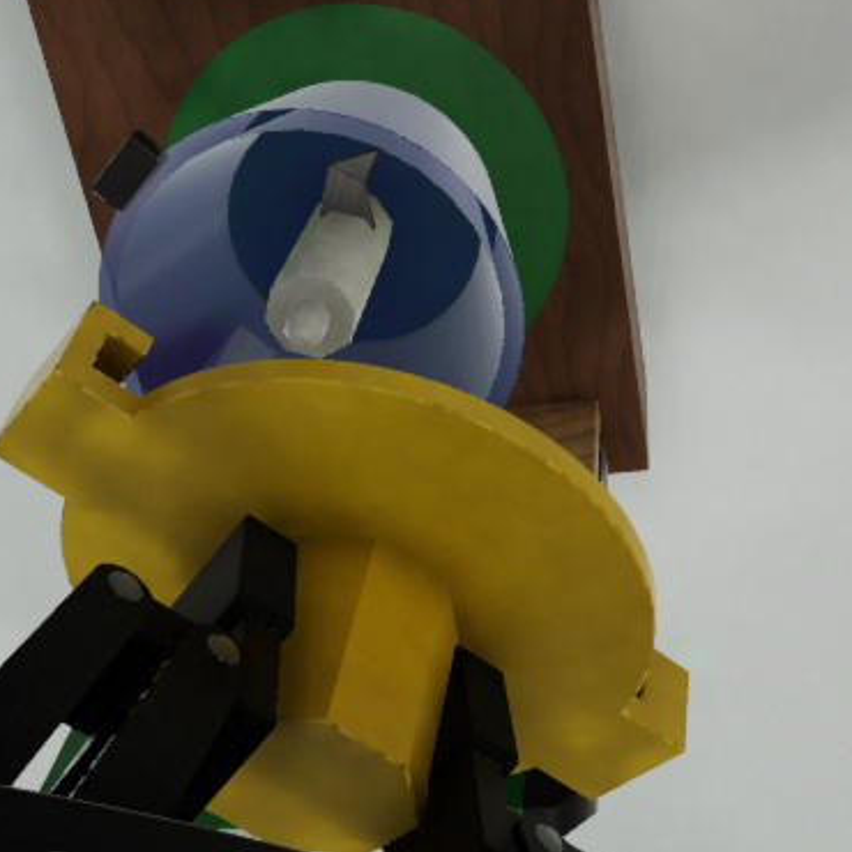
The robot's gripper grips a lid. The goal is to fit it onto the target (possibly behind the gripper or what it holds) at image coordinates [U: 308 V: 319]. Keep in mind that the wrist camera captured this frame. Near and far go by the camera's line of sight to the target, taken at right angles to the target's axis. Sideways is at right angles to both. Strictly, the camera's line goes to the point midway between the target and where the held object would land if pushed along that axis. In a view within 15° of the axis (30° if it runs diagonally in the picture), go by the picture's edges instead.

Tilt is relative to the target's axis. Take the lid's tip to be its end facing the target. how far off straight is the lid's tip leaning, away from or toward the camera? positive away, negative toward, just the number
-14.6°
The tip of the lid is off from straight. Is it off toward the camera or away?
toward
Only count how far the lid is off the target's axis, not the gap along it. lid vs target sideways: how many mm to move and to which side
18 mm, left
